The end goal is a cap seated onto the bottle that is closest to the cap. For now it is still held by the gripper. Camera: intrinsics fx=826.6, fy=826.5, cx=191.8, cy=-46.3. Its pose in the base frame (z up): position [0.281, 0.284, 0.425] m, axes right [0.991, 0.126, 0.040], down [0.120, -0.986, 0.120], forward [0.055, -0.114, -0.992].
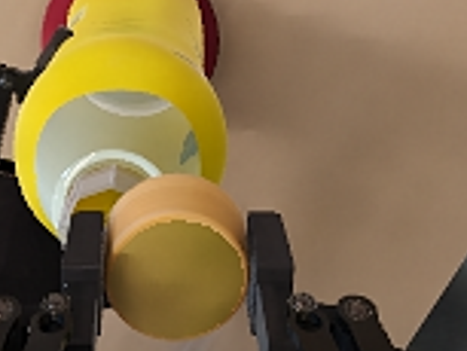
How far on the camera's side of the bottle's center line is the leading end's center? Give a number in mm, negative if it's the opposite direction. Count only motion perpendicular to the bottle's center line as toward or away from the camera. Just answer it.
9
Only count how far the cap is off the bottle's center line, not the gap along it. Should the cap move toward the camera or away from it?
away
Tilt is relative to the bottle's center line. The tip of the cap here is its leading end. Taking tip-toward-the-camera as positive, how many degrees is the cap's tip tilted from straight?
7 degrees
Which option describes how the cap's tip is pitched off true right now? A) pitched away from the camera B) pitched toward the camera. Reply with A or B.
B
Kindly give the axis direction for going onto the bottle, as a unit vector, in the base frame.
[0.00, 0.00, -1.00]
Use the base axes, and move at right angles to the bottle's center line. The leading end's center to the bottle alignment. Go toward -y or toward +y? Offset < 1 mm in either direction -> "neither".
-y
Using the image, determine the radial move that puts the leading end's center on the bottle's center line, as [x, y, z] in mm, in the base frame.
[-14.8, -9.8, 0.0]
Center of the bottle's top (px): (109, 233)
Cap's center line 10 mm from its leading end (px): (176, 262)
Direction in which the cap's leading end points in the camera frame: [-0.05, -0.23, 0.97]
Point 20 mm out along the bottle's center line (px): (104, 273)
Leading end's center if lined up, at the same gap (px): (104, 270)
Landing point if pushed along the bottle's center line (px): (173, 201)
